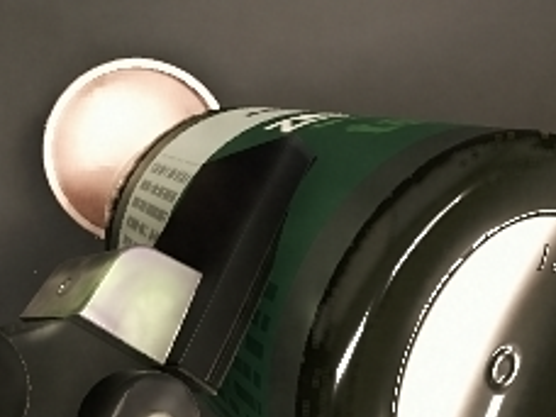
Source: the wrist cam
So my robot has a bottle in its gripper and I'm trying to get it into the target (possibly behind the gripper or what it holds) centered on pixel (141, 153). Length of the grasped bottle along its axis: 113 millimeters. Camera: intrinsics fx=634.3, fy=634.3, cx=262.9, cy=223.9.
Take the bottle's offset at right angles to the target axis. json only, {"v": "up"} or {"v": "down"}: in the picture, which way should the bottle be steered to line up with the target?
{"v": "up"}
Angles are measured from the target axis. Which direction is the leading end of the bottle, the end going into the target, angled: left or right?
left
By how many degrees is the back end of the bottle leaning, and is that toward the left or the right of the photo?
15°, toward the right.
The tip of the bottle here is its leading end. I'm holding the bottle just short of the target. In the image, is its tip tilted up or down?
Up
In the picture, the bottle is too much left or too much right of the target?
Too much right
